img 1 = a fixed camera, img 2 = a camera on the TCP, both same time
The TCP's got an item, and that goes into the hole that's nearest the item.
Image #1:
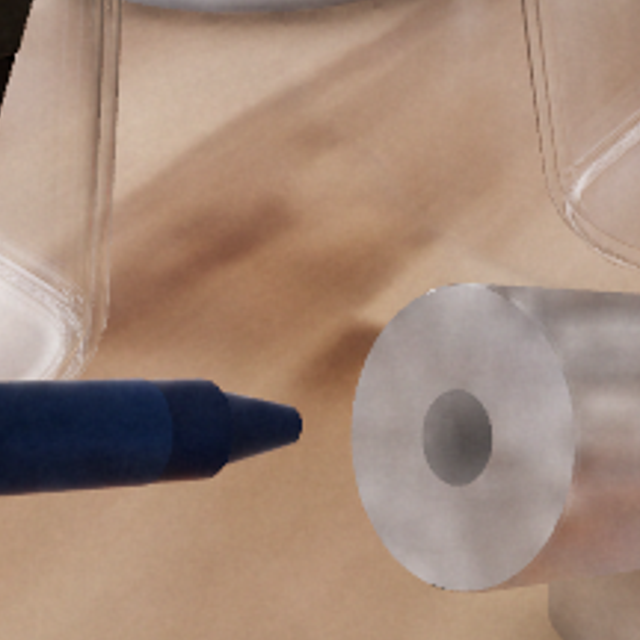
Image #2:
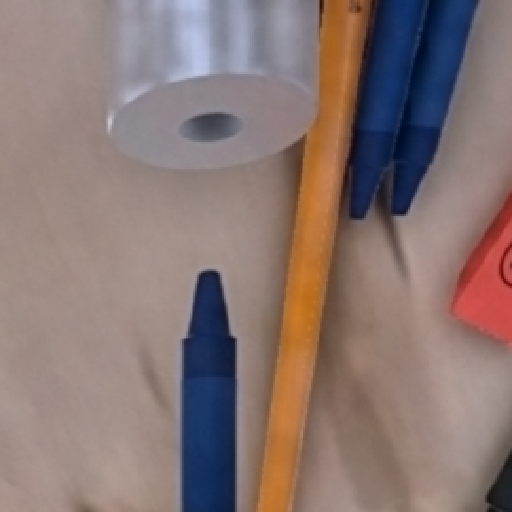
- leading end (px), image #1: (292, 424)
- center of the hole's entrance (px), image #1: (456, 437)
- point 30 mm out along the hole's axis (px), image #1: (191, 448)
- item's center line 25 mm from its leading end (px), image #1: (21, 437)
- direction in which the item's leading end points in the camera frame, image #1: [0.63, 0.01, 0.78]
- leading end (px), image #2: (209, 271)
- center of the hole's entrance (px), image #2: (210, 128)
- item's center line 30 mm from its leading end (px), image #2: (208, 485)
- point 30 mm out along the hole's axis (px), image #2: (212, 347)
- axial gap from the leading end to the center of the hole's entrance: 20 mm
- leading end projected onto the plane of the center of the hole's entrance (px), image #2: (208, 122)
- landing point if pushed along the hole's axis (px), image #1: (457, 419)
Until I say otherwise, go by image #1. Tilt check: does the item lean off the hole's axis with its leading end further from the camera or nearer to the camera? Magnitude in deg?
nearer, 1°
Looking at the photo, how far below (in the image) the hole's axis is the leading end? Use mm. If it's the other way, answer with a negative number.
-2
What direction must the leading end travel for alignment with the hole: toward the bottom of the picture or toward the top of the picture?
down
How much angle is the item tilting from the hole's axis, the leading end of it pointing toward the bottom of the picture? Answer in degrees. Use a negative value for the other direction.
-1
